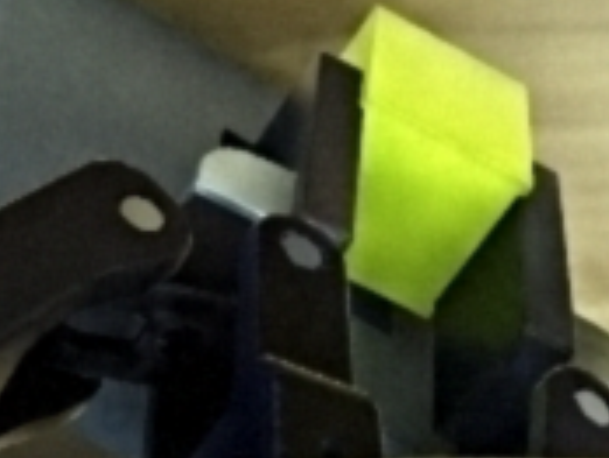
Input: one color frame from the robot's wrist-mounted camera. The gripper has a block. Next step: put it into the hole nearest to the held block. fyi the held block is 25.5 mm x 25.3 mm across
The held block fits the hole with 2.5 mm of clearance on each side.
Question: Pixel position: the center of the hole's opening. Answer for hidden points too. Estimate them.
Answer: [303, 226]
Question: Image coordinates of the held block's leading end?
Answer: [353, 224]
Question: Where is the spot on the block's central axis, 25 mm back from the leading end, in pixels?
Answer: [446, 98]
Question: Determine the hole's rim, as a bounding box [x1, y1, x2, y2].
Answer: [206, 126, 392, 338]
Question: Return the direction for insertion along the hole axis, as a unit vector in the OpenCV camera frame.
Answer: [-0.56, 0.77, 0.30]
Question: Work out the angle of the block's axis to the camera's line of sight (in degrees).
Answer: 57.8°
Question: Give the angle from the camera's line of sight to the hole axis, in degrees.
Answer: 64.5°
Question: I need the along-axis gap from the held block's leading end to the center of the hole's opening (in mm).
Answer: 5 mm
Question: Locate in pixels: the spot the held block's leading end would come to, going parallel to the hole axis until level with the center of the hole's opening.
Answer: [333, 250]
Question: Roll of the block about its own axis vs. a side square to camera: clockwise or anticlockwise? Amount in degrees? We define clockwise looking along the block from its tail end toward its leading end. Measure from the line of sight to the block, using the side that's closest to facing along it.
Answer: Anticlockwise, 17.3°
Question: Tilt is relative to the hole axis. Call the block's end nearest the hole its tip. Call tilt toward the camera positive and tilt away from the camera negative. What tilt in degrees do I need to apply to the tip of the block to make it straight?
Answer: +7.9°
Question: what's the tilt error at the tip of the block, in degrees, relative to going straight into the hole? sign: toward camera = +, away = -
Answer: -7.9°
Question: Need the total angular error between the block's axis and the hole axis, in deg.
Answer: 8.0°
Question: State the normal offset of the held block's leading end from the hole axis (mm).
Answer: 5 mm
